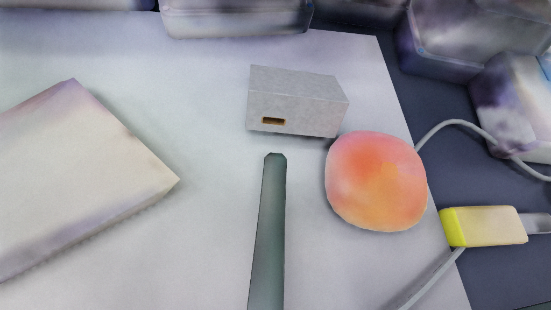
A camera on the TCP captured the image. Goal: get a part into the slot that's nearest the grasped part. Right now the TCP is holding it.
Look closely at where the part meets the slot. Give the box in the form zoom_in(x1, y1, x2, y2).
zoom_in(220, 100, 360, 240)
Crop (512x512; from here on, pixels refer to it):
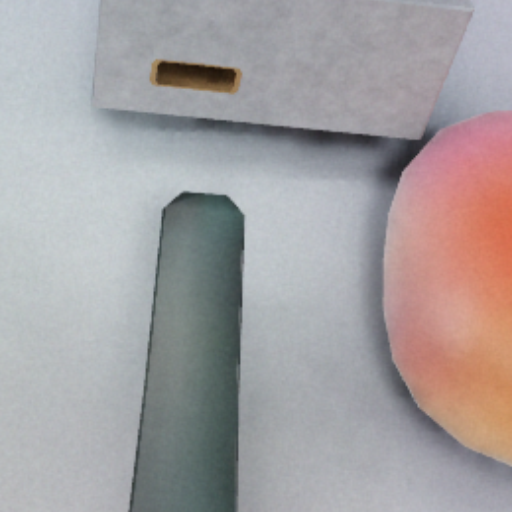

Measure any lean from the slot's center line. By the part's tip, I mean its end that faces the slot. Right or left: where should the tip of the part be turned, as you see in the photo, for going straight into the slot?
left

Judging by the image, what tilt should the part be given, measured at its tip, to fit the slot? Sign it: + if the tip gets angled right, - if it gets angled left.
-6.5°

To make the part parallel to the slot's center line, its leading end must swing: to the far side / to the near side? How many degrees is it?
11.5 deg to the far side

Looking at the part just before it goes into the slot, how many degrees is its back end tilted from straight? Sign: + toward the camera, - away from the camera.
-11.5°

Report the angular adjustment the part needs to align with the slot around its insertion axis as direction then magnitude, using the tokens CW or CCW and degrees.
CW 5.2

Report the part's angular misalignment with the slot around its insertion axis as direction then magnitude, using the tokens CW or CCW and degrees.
CCW 5.2
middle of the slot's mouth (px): (195, 76)
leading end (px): (204, 198)
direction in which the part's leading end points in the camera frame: [0.06, -0.80, 0.59]
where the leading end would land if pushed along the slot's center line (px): (195, 75)
